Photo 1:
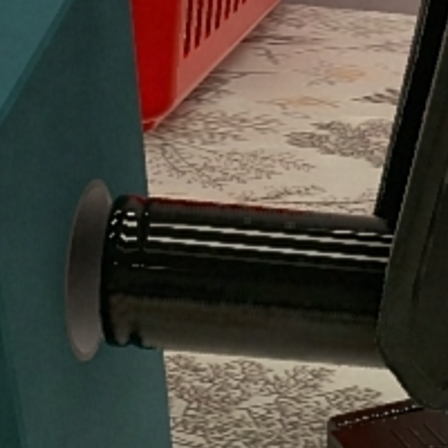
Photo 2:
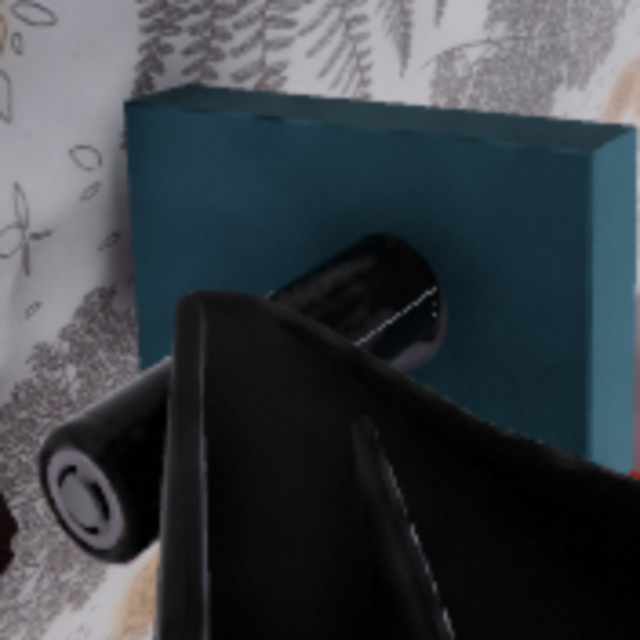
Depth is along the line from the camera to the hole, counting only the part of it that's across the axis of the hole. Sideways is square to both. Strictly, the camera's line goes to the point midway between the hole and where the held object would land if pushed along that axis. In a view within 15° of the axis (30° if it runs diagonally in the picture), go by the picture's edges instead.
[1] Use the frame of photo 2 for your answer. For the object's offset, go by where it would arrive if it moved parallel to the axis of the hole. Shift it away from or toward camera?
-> Away
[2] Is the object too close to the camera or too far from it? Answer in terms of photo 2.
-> Too close
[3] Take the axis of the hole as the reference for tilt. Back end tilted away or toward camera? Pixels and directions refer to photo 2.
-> away
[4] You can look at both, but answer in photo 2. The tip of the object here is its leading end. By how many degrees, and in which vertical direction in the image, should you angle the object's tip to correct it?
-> 2° down
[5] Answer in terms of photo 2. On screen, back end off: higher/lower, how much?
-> Lower, 2°
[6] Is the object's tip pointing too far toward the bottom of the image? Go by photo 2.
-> No
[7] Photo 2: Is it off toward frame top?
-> Yes
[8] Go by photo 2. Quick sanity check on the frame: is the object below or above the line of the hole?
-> Above
